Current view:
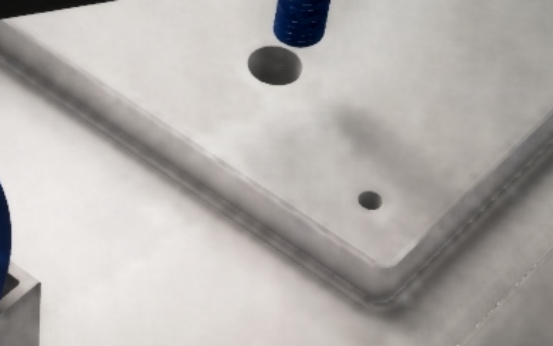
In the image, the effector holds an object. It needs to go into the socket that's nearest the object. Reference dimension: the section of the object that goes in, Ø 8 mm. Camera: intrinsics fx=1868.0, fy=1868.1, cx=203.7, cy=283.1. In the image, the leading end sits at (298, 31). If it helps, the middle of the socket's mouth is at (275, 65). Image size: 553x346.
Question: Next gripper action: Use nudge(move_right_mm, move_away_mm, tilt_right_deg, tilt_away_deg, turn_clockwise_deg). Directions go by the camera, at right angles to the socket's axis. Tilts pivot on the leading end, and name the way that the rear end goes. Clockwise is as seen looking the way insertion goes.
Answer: nudge(-2.8, 2.5, 0, 0, 0)
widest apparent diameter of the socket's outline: 54 px
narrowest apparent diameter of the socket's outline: 37 px
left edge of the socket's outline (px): (248, 60)
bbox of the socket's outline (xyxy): [248, 46, 302, 84]
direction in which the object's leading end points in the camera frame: [-0.09, 0.63, 0.77]
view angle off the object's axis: 48 degrees
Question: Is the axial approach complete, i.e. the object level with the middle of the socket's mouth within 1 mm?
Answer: no
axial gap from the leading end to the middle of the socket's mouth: 10.4 mm
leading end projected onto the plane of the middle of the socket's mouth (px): (290, 78)
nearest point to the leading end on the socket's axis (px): (282, 18)
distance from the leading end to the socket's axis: 3.8 mm
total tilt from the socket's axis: 0 degrees
